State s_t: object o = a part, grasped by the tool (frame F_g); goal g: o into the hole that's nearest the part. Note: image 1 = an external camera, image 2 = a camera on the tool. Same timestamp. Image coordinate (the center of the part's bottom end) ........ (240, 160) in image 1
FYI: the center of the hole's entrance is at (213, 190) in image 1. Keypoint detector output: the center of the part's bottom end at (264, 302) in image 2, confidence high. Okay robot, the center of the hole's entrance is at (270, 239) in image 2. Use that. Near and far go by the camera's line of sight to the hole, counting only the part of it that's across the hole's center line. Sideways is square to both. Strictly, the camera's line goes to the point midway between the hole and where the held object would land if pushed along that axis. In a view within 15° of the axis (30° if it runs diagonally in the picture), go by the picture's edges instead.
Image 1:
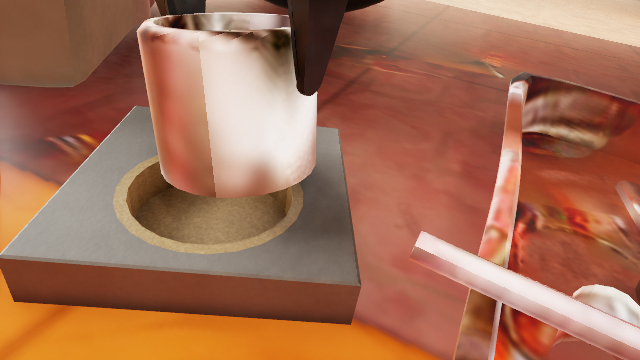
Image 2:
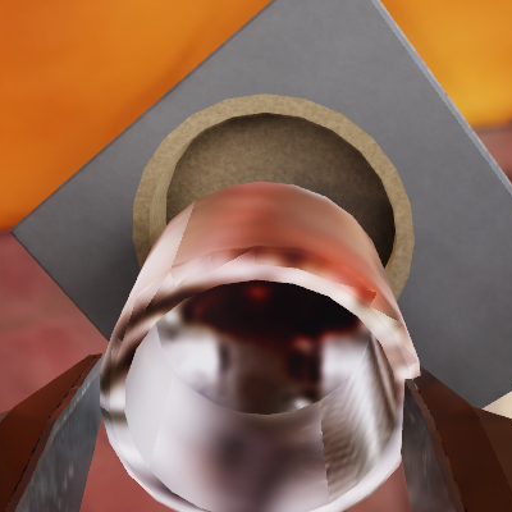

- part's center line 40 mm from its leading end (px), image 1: (231, 41)
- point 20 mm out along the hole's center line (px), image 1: (213, 138)
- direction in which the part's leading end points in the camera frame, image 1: [-0.02, 0.89, 0.46]
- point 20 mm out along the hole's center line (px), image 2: (255, 269)
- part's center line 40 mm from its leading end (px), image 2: (263, 390)
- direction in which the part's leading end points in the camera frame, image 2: [-0.02, -0.38, 0.93]
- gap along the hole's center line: 7.5 mm
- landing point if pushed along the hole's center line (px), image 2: (269, 290)
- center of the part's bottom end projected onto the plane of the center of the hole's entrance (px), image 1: (240, 177)
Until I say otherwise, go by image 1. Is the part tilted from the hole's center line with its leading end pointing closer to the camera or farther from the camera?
closer
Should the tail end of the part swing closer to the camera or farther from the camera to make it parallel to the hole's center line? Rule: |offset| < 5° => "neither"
closer
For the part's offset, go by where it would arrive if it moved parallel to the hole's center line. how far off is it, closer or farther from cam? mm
farther, 7.8 mm
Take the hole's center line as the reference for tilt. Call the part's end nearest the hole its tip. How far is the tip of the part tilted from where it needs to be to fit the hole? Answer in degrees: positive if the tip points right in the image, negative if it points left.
+6°
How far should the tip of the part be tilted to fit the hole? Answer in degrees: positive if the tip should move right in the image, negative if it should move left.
-6°
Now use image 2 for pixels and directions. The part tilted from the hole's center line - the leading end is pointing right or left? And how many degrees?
left, 8°
